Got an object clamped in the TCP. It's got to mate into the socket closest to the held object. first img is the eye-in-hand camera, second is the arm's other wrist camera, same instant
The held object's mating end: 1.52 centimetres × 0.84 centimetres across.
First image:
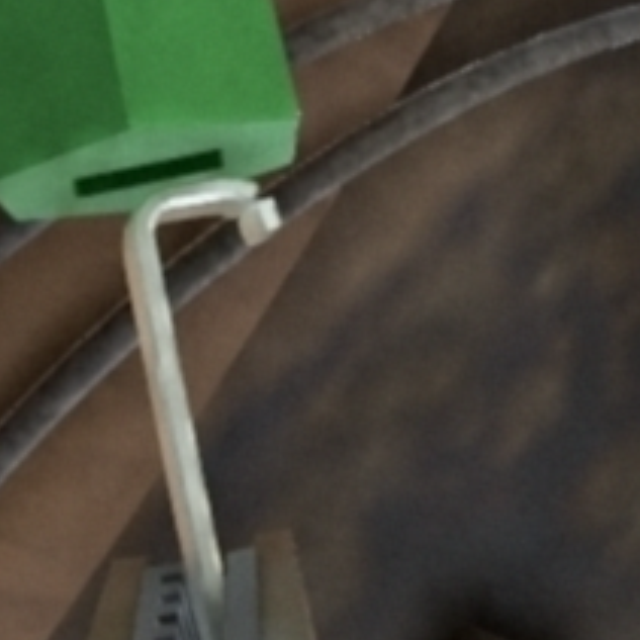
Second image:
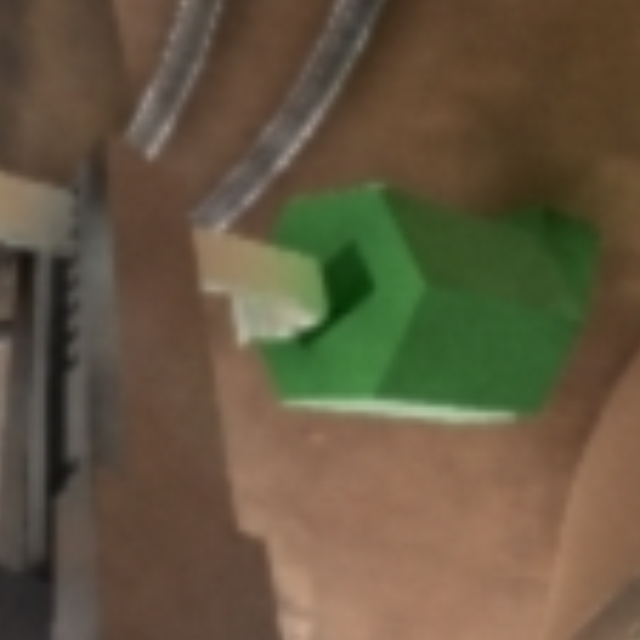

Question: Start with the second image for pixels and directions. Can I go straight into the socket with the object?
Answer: No. Twist the object 12° counterclockwise, as seen from its tail end. Shift the object 2.4 mm up in the image and 3.3 mm closer to the camera. Then guide it straight in.
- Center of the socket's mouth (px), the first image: (146, 174)
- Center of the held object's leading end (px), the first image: (190, 188)
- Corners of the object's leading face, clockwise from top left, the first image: (136, 188), (256, 169), (240, 189), (127, 207)
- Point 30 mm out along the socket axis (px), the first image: (207, 464)
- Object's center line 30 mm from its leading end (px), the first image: (250, 479)
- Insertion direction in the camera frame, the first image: [-0.20, -0.92, 0.33]
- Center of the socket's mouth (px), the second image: (328, 295)
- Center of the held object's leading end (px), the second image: (298, 305)
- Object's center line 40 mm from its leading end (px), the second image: (91, 258)
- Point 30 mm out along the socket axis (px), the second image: (182, 263)
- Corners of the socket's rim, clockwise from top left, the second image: (282, 299), (354, 238), (377, 290), (303, 350)
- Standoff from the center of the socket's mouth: 2.3 mm
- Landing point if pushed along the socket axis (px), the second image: (308, 307)
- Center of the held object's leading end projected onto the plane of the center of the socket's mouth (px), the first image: (186, 167)
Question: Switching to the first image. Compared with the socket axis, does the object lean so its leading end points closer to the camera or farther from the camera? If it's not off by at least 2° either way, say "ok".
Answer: ok
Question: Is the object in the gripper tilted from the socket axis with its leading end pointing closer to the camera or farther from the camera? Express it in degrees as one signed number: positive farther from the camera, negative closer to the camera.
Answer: -1
